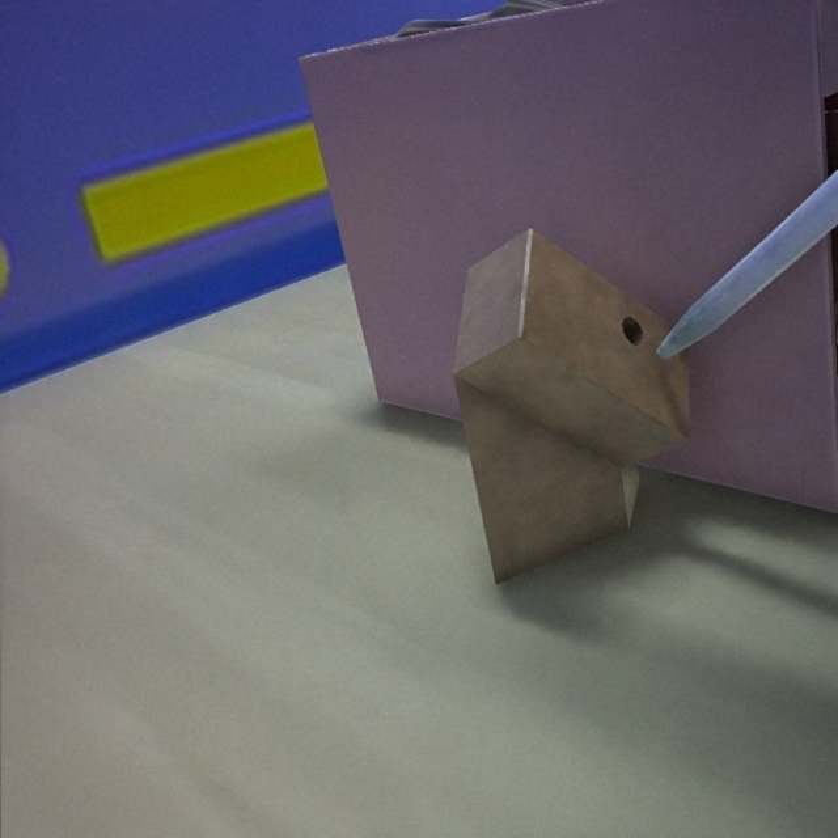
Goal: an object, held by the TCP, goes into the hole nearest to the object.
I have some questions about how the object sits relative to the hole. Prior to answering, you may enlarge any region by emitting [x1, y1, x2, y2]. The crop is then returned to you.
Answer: [540, 210, 810, 480]
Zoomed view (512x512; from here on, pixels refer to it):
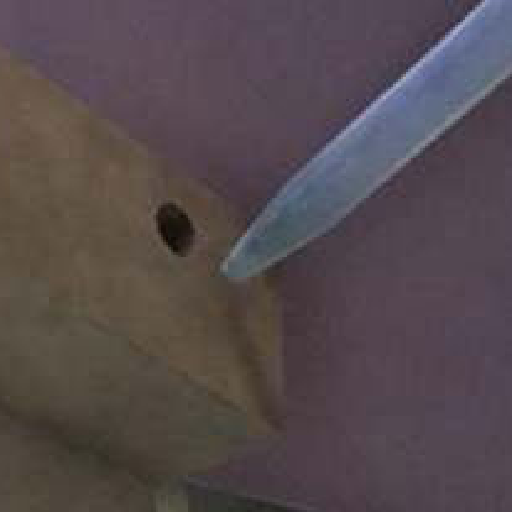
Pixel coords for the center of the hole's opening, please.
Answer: [176, 230]
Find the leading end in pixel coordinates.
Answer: [233, 271]
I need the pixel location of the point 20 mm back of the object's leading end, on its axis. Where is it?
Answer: [338, 176]
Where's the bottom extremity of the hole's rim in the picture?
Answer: [190, 257]
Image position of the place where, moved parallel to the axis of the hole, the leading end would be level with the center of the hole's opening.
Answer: [213, 281]
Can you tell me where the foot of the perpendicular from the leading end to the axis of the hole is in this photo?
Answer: [196, 220]
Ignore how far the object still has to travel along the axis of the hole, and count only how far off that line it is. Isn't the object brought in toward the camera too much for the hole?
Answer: No
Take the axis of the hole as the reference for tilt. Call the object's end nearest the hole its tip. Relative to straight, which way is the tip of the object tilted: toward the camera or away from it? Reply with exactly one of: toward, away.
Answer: away
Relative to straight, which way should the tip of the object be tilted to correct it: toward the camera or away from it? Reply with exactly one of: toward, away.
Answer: toward
